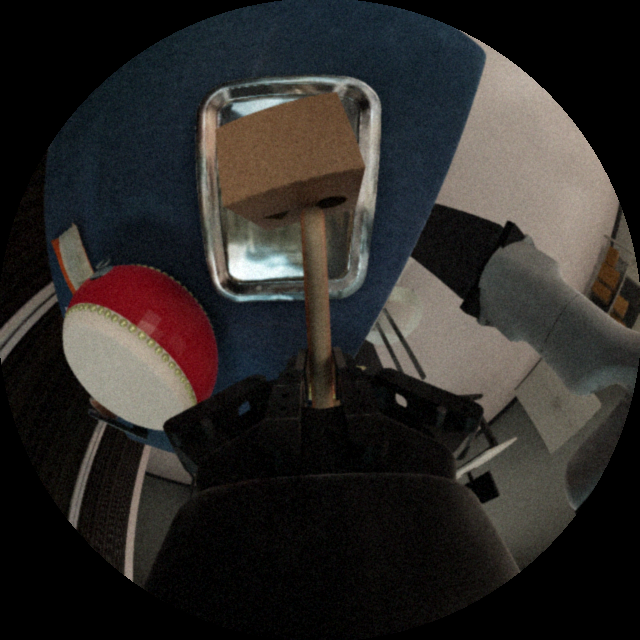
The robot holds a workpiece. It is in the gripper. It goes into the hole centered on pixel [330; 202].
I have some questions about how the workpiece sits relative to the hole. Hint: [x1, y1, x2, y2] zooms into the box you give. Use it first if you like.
[280, 180, 390, 290]
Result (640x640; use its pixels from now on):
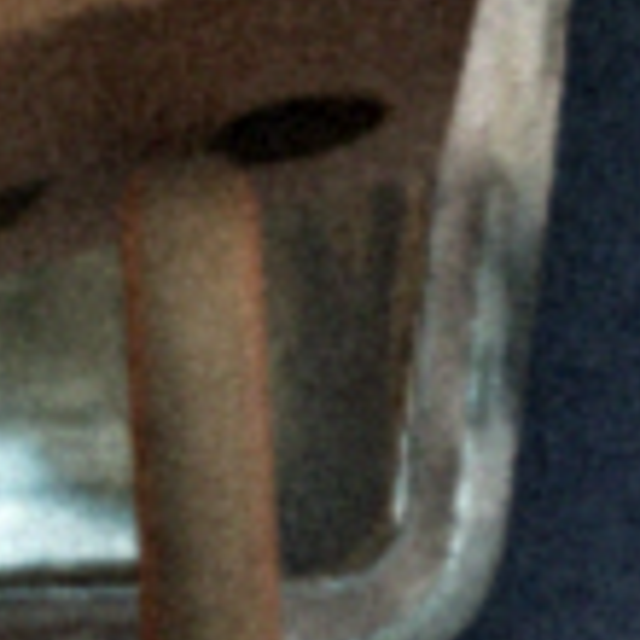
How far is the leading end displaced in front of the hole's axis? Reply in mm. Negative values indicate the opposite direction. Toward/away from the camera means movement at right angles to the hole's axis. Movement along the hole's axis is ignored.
2.1
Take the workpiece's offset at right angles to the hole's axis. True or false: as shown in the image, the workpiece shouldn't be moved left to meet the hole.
True
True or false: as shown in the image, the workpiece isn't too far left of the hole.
False
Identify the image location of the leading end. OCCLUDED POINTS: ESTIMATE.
(186, 162)
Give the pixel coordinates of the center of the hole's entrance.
(293, 131)
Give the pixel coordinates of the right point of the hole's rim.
(385, 112)
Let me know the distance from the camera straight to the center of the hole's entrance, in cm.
15.5 cm
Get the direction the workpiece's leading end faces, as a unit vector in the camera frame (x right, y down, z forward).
[-0.05, -0.99, -0.16]
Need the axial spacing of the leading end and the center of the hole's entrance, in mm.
1.6 mm
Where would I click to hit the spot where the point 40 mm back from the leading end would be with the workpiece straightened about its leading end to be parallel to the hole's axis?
(264, 495)
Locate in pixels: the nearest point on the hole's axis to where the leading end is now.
(296, 143)
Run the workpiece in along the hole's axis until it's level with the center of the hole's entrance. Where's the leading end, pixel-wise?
(183, 150)
